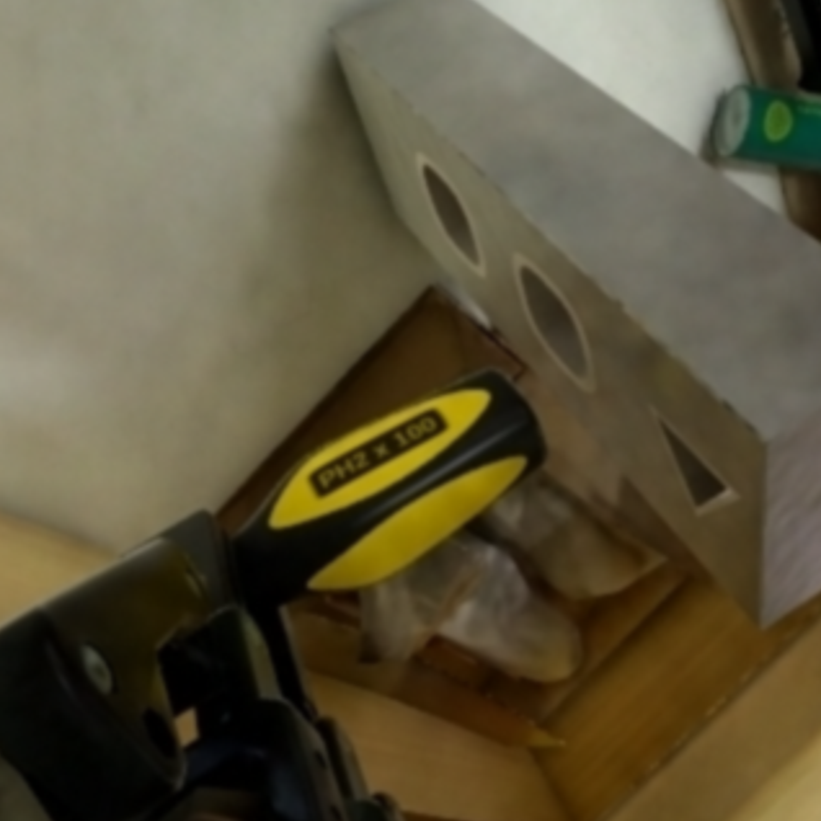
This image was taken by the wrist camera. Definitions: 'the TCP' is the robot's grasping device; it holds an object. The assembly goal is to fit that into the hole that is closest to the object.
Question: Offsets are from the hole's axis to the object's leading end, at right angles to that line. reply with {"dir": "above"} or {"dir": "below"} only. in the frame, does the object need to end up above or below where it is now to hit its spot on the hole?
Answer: {"dir": "above"}
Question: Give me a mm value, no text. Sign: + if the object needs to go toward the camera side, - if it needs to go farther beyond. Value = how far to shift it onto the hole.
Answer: -9.3
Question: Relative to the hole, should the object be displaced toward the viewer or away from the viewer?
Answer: Away from the viewer
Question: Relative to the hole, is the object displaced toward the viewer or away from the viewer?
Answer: Toward the viewer
